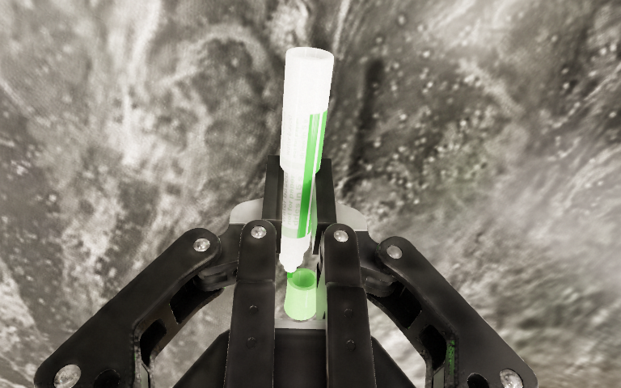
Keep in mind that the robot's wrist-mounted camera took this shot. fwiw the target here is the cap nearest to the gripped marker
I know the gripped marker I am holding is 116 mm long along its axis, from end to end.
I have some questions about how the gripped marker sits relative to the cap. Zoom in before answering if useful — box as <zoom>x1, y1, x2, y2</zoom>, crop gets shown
<zoom>230, 220, 330, 320</zoom>
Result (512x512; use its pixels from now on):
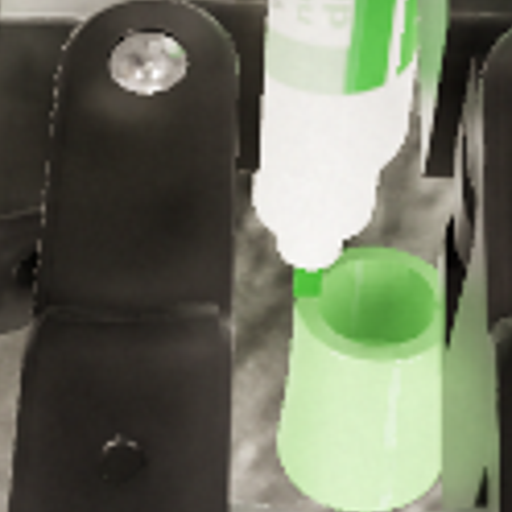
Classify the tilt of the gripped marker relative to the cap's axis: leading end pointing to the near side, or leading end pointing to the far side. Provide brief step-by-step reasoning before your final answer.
If it were straight, the gripped marker would be seen about 46° from end-on
It's seen about 41° from end-on
Its back end leans 46 - 41 = 5° to the near side, so its leading end points to the far side
Answer: far side
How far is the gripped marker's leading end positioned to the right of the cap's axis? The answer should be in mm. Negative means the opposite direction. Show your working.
Leading end at [306, 285], cap at [376, 301]
Gap along the axis ≈ 1.5 mm
Pushed straight in, it lands at [305, 295]
Its miss has a component of 71.1 px left
Scale that way ≈ 9.47 px/mm
Offset = 71.1 / 9.47 = 7.5 mm
Answer: -7.5
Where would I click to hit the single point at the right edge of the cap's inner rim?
[437, 306]
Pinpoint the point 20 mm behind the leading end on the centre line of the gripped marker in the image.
[319, 149]
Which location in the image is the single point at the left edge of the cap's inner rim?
[315, 295]
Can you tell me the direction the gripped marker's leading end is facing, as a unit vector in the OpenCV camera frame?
[-0.10, 0.80, 0.59]
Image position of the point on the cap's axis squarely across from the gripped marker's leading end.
[377, 291]
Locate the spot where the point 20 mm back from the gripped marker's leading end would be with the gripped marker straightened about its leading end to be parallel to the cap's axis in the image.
[318, 137]
